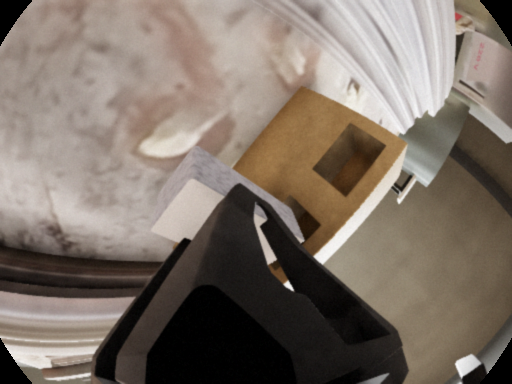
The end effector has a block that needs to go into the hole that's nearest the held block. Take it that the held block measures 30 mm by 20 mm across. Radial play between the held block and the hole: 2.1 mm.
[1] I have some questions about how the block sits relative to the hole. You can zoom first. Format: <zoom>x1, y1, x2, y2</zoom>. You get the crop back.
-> <zoom>90, 100, 350, 360</zoom>
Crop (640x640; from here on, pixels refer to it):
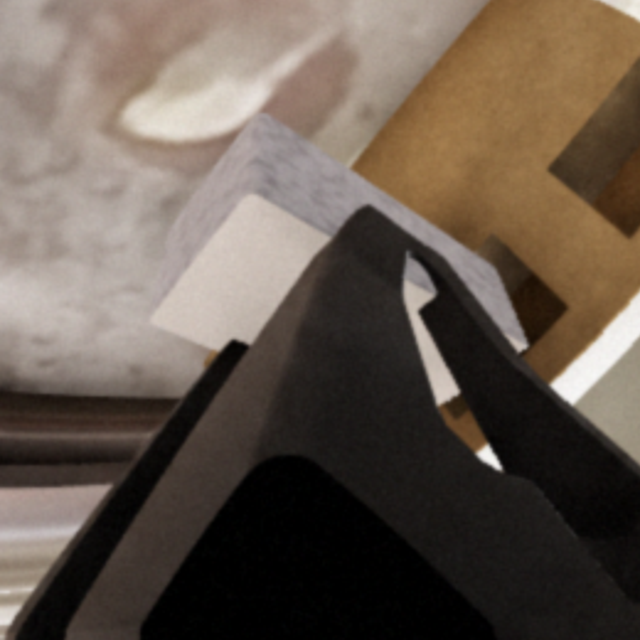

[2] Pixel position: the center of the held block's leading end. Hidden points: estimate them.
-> (457, 346)

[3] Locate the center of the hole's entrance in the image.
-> (475, 327)

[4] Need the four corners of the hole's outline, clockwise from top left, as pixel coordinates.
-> (492, 232), (569, 307), (456, 421), (394, 341)

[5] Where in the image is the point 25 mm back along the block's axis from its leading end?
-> (366, 302)

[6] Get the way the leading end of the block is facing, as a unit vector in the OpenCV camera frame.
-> [0.70, 0.45, 0.56]

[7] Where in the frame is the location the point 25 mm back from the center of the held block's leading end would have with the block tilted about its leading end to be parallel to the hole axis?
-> (388, 339)

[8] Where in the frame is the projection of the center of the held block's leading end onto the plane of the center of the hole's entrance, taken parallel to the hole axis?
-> (468, 347)

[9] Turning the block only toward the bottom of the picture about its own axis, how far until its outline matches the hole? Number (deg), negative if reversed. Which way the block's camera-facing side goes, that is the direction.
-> -13

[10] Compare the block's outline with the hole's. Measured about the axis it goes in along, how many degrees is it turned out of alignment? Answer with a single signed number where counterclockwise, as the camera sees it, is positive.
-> -13 degrees

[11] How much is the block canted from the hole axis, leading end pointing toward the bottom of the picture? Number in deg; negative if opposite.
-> +13

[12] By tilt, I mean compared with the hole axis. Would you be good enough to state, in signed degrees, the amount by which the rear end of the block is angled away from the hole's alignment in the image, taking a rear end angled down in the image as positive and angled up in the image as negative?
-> -13°

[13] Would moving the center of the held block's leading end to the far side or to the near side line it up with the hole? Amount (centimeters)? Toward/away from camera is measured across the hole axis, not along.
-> 0.09 cm to the near side

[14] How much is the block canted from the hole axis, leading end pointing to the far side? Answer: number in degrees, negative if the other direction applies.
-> -16

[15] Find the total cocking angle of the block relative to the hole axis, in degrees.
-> 21
